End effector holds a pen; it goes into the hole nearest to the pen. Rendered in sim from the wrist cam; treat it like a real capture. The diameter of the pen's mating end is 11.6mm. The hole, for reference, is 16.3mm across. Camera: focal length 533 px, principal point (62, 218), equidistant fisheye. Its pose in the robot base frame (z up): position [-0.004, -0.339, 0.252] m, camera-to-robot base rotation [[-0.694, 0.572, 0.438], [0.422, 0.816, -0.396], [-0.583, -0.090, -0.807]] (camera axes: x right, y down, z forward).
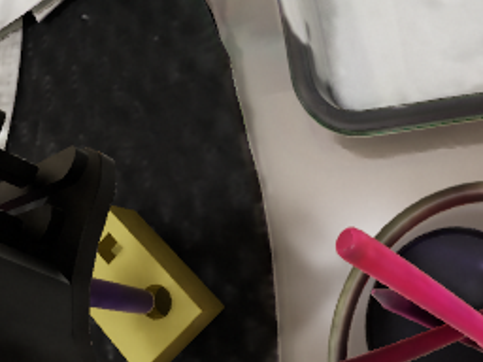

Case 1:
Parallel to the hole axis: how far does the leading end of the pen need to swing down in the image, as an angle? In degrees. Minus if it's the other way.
-8
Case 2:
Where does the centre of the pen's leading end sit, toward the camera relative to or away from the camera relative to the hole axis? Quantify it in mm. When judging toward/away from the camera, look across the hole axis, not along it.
3 mm away
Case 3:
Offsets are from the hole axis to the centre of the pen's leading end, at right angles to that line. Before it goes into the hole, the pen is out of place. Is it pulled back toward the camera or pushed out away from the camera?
Pushed out
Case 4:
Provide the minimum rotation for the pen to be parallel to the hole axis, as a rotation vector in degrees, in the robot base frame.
[-8, 2, 0]
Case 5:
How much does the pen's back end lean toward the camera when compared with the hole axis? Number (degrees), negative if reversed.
-2
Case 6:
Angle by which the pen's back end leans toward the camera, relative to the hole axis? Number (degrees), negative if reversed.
-2
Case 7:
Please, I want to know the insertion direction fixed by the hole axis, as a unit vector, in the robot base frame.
[0.00, 0.00, -1.00]
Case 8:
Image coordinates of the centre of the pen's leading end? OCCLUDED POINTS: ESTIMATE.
(145, 302)
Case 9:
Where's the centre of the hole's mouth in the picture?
(155, 302)
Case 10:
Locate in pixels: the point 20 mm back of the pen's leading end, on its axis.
(122, 298)
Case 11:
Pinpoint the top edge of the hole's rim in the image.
(153, 284)
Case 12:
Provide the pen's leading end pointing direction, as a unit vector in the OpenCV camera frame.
[0.62, 0.21, 0.76]
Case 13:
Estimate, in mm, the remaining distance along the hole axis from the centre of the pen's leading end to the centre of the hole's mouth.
4 mm
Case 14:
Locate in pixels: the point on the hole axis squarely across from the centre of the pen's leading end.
(151, 302)
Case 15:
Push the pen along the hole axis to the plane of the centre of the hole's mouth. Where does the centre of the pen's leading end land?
(149, 301)
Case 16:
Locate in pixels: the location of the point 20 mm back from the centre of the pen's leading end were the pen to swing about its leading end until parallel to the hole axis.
(124, 304)
